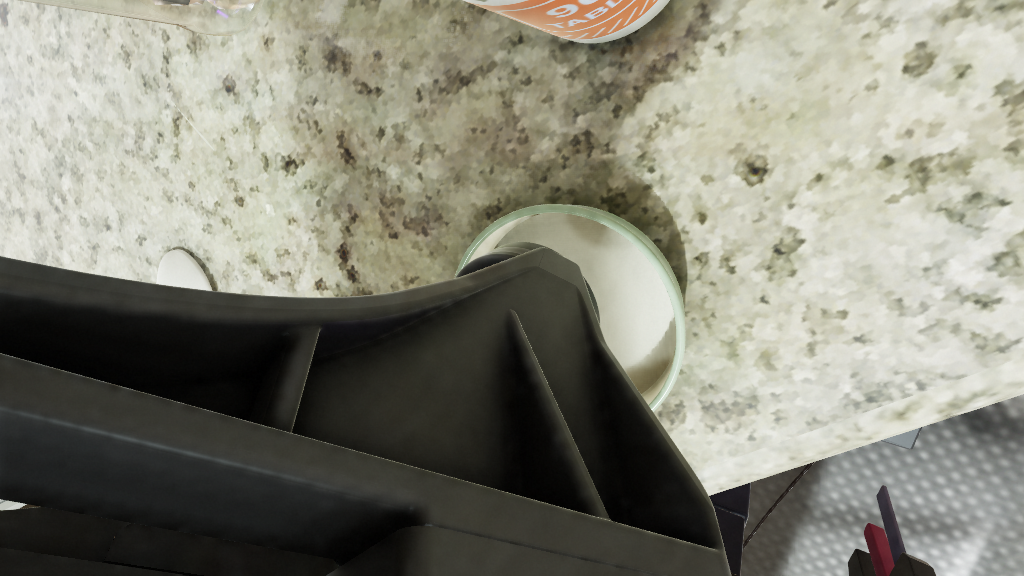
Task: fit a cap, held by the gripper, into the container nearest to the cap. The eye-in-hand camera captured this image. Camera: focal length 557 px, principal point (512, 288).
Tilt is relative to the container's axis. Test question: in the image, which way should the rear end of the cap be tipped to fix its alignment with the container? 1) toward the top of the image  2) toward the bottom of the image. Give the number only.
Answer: 1

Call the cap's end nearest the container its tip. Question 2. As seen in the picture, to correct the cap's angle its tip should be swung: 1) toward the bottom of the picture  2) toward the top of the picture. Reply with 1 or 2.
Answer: 1

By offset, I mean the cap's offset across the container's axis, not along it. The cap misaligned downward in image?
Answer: No

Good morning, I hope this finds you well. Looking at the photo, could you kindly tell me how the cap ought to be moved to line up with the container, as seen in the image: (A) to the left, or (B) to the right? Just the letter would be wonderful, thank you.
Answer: B

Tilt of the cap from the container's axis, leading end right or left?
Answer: right

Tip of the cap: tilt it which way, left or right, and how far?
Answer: 7° to the left

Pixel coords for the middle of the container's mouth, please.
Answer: (556, 328)

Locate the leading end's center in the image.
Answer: (533, 311)

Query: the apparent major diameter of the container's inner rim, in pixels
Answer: 235 px

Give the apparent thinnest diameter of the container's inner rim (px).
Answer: 205 px

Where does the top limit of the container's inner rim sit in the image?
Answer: (559, 212)

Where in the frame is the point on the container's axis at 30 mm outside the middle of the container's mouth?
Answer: (516, 367)

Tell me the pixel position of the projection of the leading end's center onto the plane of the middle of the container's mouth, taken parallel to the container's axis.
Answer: (548, 298)
